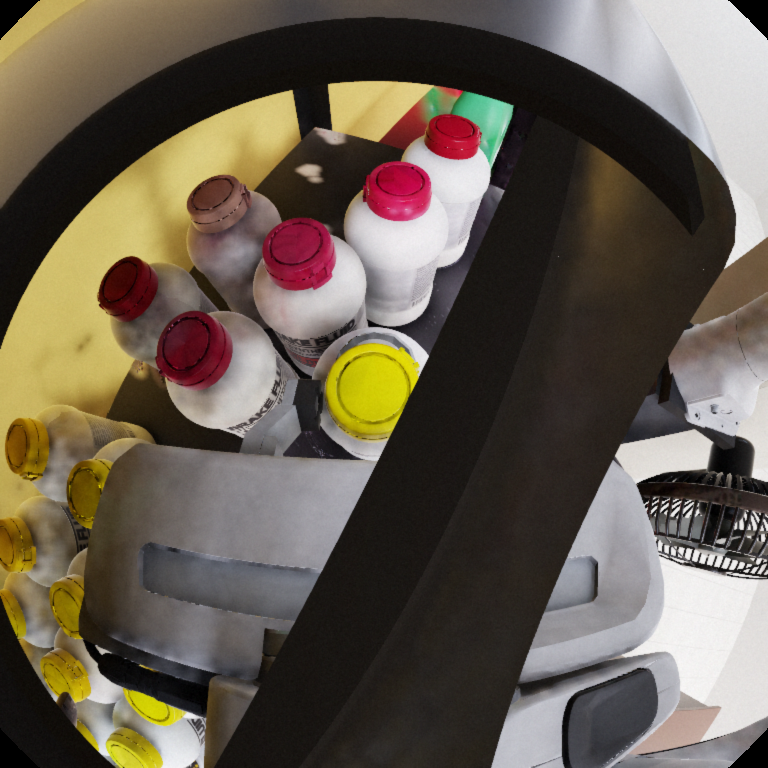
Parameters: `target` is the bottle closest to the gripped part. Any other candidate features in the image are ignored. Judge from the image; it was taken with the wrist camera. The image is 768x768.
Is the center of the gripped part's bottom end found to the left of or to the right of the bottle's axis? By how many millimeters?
0.1 mm left
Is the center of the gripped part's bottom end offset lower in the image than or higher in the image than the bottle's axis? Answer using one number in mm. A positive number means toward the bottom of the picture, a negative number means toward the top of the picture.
+13.0
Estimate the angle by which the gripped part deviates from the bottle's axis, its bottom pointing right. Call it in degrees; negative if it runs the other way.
-1
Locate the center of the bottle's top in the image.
(375, 368)
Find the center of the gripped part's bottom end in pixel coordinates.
(374, 394)
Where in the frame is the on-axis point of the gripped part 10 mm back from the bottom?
(374, 389)
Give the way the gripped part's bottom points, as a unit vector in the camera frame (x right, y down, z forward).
[-0.03, 0.24, 0.97]
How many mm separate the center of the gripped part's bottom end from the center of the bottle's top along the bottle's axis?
1.6 mm
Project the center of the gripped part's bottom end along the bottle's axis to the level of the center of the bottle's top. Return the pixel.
(374, 395)
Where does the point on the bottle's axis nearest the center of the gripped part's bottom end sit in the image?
(375, 367)
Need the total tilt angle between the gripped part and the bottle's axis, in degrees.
1
